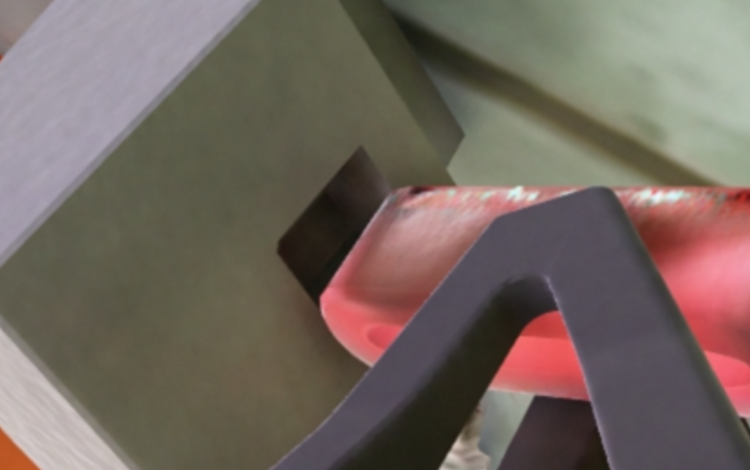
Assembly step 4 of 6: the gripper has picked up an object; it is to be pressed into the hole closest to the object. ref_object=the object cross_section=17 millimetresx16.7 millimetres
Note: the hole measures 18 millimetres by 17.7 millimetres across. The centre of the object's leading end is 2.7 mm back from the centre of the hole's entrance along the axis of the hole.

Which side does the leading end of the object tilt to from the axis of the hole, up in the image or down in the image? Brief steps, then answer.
Leading end at [363, 283]
50 mm back along its center line: [707, 302]
If it were straight, that would be at [686, 351]
The difference has a component of 52.9 px up in the image
At about 9.82 px/mm, that's 52.9 / 9.82 = 5.4 mm
Its back end leans asin(5.4 / 50) = 6° that way, so its leading end points down in the image
So: Down
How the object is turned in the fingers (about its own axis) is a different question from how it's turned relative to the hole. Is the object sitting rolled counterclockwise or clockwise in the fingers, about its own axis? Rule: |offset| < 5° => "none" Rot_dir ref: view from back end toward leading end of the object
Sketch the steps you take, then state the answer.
Across its leading end, its midline runs from [328, 336] to [396, 233]
Square in the fingers, that would run from [328, 335] to [397, 233]
So it's rolled about 1° counterclockwise
So: none
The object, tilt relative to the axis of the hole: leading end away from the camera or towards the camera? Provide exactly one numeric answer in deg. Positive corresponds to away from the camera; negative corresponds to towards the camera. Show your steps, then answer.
If it were straight, the object would be seen about 42° from end-on
It's seen about 45° from end-on
Its back end leans 45 - 42 = 3° away from the camera, so its leading end points towards the camera
So: -3
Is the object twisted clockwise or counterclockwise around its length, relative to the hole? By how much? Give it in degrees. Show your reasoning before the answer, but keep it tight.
Across its leading end, its midline runs from [328, 336] to [396, 233]
Matched to the hole, that would run from [328, 335] to [397, 234]
So it's rolled about 1° counterclockwise
So: Counterclockwise, 1°
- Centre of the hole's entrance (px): [354, 245]
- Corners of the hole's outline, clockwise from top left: [361, 144], [428, 244], [347, 346], [272, 247]
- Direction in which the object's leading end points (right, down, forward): [-0.79, 0.04, 0.61]
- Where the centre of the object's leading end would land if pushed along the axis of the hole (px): [349, 280]
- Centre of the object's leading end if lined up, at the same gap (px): [368, 248]
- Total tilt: 7°
